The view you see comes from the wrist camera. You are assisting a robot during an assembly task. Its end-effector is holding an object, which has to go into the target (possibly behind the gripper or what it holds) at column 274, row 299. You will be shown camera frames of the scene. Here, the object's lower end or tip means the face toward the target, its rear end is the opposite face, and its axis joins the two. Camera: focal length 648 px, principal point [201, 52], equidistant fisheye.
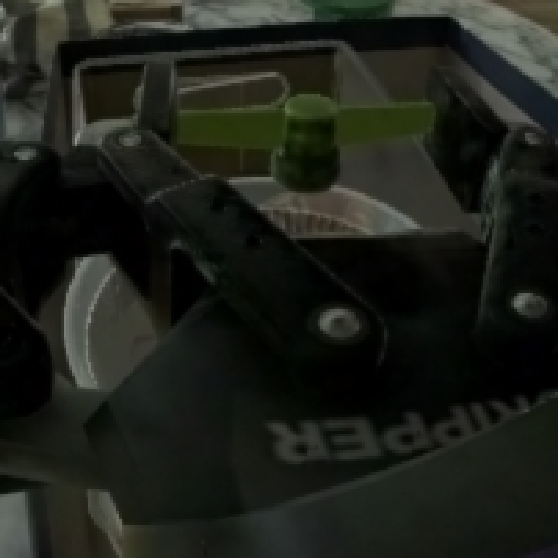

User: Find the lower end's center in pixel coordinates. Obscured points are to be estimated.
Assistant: [304, 177]
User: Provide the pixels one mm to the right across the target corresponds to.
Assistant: 3.6
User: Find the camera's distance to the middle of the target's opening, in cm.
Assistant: 18.3 cm
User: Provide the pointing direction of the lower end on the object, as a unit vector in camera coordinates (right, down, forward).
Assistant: [0.01, 0.90, 0.44]
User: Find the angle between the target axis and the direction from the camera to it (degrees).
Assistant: 43 deg
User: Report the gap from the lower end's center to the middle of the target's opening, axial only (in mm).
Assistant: 35 mm
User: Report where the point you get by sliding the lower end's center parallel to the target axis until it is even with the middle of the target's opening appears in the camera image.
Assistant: [294, 272]
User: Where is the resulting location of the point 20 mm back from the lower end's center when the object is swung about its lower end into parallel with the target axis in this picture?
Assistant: [310, 111]
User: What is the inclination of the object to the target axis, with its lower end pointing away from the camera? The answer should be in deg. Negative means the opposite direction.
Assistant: 1
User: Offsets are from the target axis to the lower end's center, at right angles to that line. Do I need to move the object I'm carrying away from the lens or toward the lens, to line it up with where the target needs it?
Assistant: I need to move it toward the lens.
